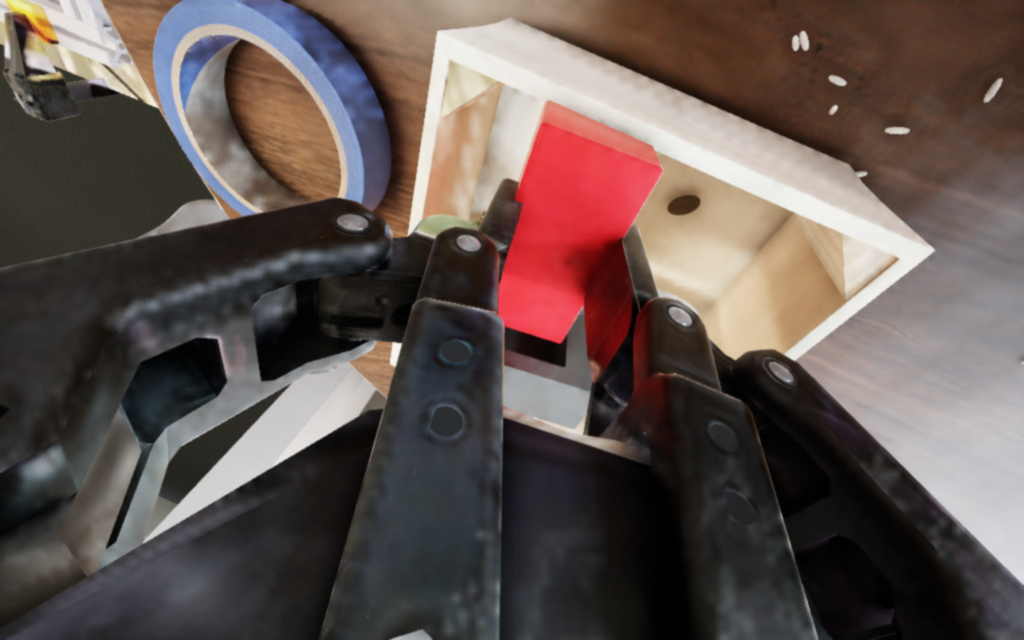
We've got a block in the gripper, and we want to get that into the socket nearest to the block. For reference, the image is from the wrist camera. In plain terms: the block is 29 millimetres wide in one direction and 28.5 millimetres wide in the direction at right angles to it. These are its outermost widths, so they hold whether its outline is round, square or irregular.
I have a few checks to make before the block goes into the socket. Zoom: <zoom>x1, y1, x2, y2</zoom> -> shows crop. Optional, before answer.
<zoom>310, 80, 680, 450</zoom>
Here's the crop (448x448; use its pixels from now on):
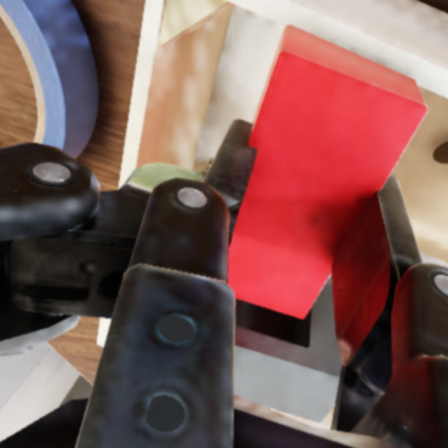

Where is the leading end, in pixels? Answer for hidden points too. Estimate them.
(257, 270)

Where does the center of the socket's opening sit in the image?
(260, 292)

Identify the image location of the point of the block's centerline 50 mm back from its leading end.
(333, 101)

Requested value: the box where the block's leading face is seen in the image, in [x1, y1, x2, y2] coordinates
[198, 225, 306, 321]

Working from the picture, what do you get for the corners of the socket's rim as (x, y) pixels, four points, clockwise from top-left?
(217, 243), (313, 274), (309, 348), (196, 313)

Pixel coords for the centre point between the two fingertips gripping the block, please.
(300, 182)

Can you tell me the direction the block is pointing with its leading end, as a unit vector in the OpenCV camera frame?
[-0.30, 0.68, 0.66]

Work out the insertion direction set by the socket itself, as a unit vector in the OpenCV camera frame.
[-0.29, 0.69, 0.67]

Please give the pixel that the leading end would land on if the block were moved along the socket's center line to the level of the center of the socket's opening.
(253, 279)

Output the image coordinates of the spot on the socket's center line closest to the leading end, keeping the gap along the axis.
(264, 282)

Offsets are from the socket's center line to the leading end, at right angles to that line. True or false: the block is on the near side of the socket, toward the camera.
False

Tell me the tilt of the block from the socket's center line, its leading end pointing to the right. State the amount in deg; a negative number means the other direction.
-1
